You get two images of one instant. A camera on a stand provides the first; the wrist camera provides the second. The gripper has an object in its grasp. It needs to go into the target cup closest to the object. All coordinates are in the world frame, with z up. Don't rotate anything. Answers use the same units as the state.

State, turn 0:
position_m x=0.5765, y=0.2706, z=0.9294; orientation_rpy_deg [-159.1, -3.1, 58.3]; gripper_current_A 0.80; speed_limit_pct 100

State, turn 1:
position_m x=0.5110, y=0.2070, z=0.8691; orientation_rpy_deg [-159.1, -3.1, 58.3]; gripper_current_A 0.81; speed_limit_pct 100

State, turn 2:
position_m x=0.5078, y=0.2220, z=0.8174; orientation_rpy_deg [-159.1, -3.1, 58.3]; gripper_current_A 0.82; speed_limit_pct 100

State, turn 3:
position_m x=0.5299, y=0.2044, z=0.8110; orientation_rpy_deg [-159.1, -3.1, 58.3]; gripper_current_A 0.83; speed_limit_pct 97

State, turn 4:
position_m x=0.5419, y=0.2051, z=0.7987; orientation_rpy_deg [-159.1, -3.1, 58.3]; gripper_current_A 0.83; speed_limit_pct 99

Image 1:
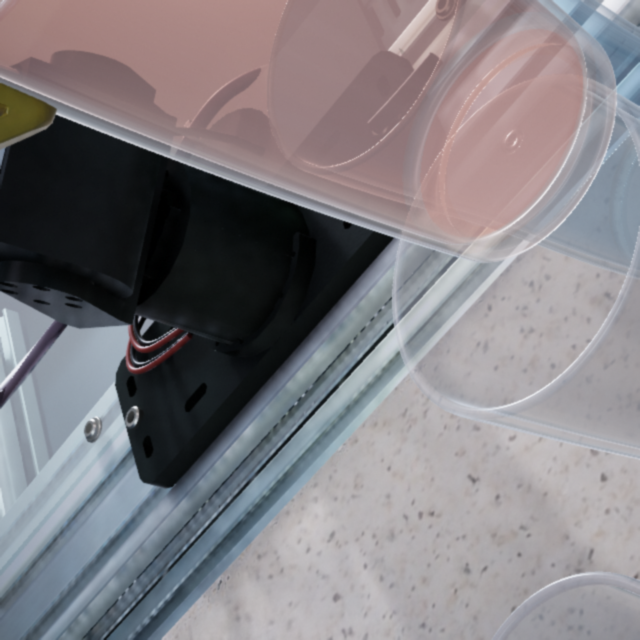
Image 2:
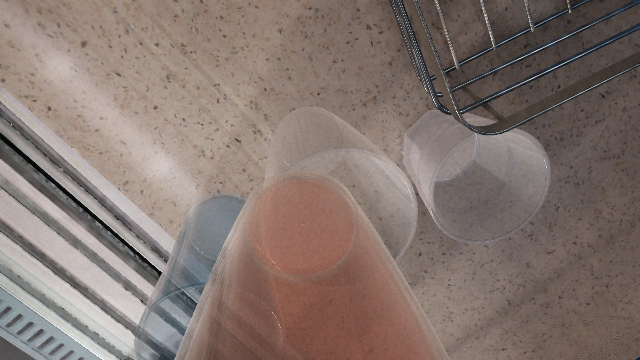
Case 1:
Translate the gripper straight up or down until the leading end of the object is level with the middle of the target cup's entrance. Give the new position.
x=0.5419, y=0.2051, z=0.7941
